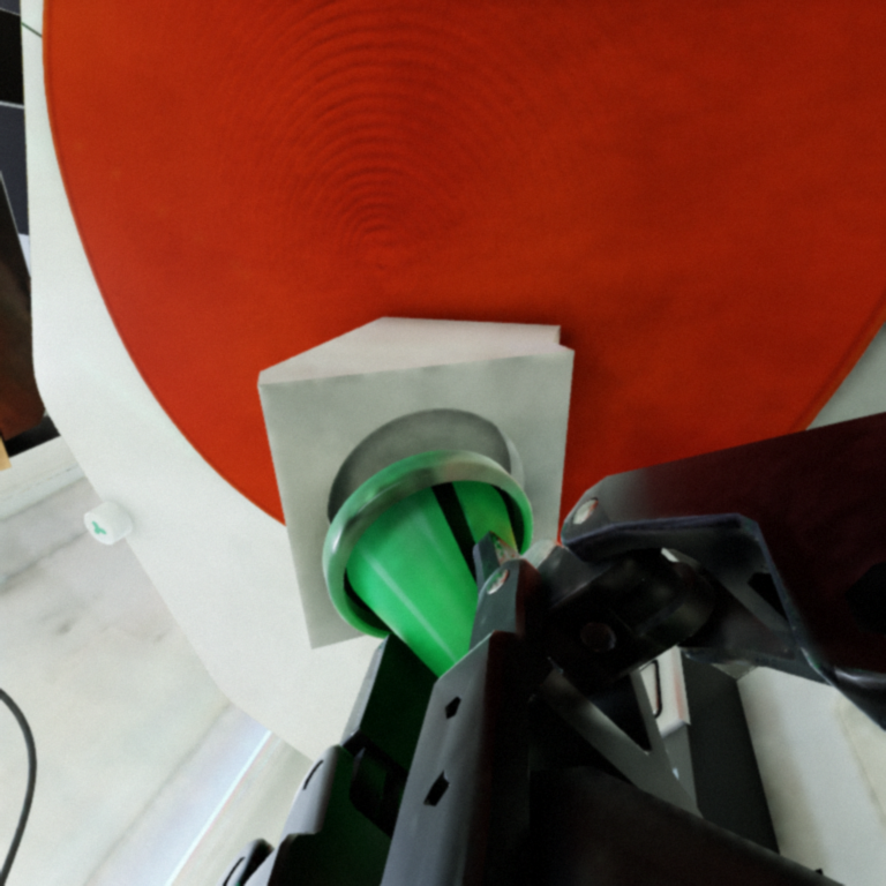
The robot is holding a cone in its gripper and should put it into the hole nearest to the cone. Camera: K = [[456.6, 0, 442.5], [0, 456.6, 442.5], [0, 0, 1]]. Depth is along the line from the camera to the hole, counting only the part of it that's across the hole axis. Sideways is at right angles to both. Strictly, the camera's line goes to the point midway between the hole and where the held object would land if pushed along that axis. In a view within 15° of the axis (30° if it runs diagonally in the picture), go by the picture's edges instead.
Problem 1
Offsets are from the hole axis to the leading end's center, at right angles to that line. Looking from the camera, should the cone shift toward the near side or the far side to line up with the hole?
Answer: Near side

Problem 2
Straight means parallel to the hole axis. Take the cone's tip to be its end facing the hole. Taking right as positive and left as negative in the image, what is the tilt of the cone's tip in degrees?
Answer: -2°

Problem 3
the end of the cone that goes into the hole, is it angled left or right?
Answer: left

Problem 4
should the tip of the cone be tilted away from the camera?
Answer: yes

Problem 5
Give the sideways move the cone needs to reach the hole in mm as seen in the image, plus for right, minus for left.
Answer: +7 mm

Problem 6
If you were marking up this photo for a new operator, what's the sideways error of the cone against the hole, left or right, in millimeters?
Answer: Left, 7 mm
